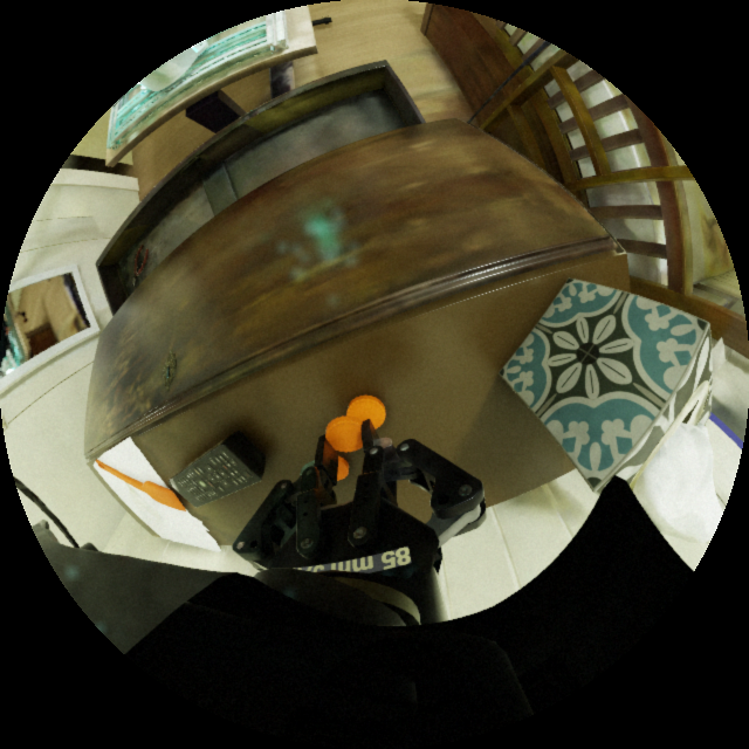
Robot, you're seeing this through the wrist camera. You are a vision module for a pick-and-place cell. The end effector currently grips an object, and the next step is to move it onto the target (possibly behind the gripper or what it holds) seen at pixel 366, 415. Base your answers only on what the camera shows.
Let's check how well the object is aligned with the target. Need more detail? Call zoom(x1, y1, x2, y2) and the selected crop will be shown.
zoom(290, 330, 430, 470)
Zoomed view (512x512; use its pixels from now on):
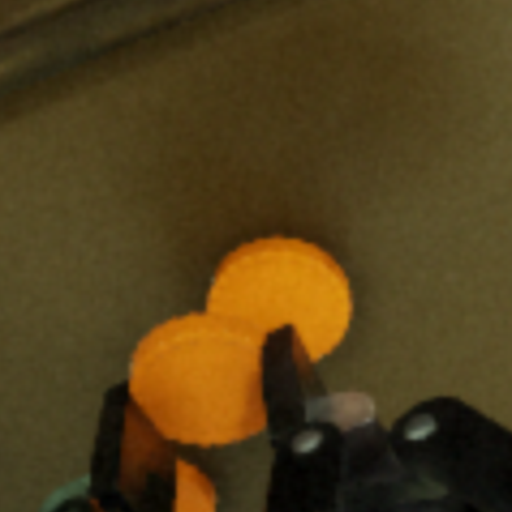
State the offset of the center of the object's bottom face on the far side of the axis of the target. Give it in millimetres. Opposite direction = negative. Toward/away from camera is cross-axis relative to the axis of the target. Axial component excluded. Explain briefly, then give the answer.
Leading end at (207, 371), target at (278, 312)
Gap along the axis ≈ 21.0 mm
Pushed straight on, it lands at (217, 314)
Its miss has a component of 8.8 px further from the camera
Scale that way ≈ 3.63 px/mm
Offset = 8.8 / 3.63 = 2.4 mm
So: 2.4
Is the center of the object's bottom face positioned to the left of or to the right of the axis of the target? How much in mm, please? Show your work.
Leading end at (207, 371), target at (278, 312)
Gap along the axis ≈ 21.0 mm
Pushed straight on, it lands at (217, 314)
Its miss has a component of 60.9 px to the left
Scale that way ≈ 4.47 px/mm
Offset = 60.9 / 4.47 = 13.6 mm
So: left, 13.6 mm
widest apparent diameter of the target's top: 143 px
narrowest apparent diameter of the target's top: 116 px
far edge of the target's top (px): (271, 368)
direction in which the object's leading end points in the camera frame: [-0.12, -0.49, 0.86]
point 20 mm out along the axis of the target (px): (275, 366)
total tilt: 9°
